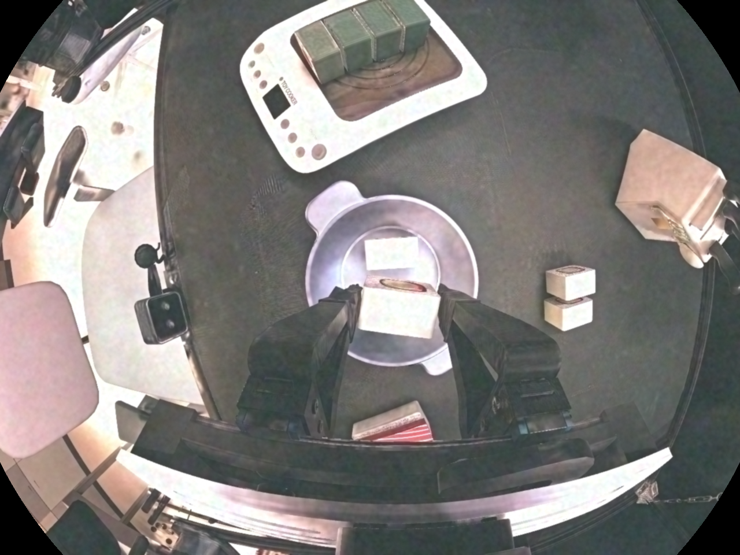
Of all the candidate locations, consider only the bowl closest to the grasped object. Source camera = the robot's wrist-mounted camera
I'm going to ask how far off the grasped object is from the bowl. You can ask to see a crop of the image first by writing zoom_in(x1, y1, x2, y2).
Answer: zoom_in(170, 120, 500, 450)
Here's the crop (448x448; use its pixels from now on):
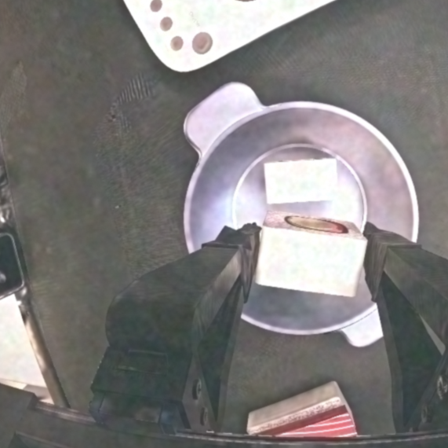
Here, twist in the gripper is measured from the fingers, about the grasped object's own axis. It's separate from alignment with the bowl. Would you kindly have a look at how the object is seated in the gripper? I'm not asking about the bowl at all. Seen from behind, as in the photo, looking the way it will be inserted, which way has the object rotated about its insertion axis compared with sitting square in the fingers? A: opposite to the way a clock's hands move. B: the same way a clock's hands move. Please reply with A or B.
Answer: B
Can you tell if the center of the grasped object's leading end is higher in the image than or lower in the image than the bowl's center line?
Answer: lower
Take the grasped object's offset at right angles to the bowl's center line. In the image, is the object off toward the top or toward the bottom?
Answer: Bottom
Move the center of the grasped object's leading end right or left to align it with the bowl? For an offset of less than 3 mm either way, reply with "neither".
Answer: neither
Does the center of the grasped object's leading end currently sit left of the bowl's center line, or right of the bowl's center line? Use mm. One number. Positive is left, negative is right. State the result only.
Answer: -0.3
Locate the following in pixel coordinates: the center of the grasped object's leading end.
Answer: (307, 239)
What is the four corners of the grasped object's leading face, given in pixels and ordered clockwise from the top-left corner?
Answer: (268, 209), (352, 221), (344, 267), (261, 256)
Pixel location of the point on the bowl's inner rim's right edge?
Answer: (415, 225)
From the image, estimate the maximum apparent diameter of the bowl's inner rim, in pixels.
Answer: 224 px
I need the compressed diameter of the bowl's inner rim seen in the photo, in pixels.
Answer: 221 px
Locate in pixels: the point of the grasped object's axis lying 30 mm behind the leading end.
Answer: (311, 258)
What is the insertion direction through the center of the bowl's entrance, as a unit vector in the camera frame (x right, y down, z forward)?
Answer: [0.03, -0.16, 0.99]
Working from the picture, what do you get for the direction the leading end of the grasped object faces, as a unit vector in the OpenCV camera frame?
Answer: [0.03, -0.16, 0.99]
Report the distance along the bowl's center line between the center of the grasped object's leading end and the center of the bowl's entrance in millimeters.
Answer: Unclear from nearly end-on: roughly 11 to 31 mm. A look from the side would settle it.
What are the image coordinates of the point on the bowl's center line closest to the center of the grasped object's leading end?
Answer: (306, 234)
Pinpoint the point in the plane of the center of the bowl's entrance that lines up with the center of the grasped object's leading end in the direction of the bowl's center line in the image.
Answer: (304, 229)
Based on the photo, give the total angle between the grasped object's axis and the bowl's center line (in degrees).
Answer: 0 deg
